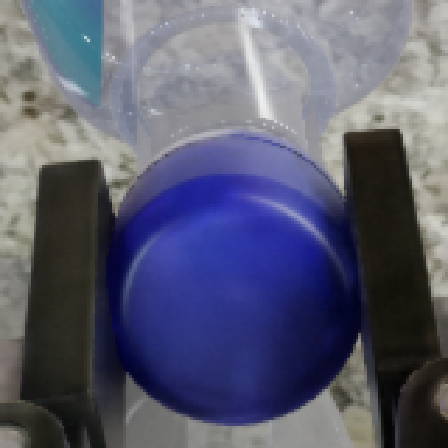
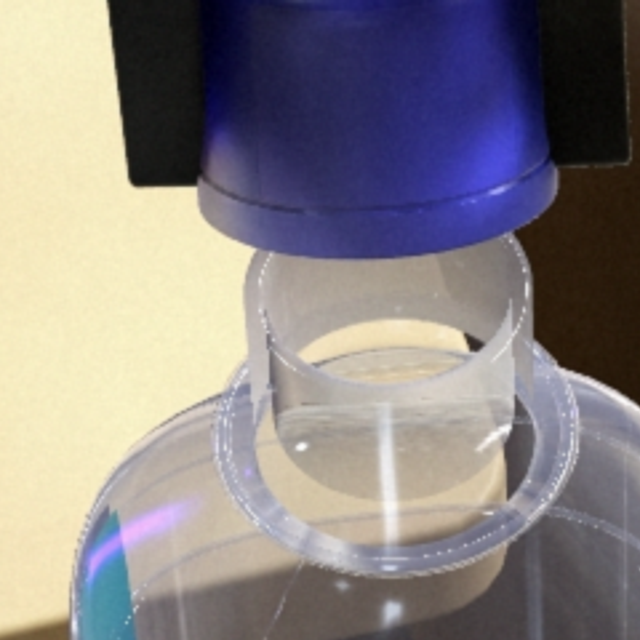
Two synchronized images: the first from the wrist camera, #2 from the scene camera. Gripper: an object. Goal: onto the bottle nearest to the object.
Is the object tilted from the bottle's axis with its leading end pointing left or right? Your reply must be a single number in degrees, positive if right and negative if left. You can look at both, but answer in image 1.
2

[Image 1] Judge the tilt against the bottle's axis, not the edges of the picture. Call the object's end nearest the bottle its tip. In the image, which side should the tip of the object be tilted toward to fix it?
Left

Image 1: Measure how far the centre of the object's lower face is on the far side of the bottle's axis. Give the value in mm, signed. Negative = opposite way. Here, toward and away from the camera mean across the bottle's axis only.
-0.5

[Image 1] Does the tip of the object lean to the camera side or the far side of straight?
It leans to the far side, by 27°.

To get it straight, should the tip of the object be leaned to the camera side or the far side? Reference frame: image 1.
Lean it 27° to the camera side.

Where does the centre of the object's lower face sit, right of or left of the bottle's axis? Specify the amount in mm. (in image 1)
Left, 0.5 mm
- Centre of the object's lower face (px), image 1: (233, 245)
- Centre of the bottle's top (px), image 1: (232, 188)
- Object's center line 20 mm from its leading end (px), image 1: (232, 300)
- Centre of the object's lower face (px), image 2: (377, 195)
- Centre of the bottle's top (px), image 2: (387, 289)
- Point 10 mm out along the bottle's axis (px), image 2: (383, 211)
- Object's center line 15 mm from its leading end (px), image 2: (369, 29)
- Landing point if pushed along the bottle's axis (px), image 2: (382, 284)
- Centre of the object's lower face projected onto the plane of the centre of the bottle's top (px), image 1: (228, 185)

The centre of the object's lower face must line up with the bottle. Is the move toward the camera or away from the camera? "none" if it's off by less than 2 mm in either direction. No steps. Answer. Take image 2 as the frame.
none
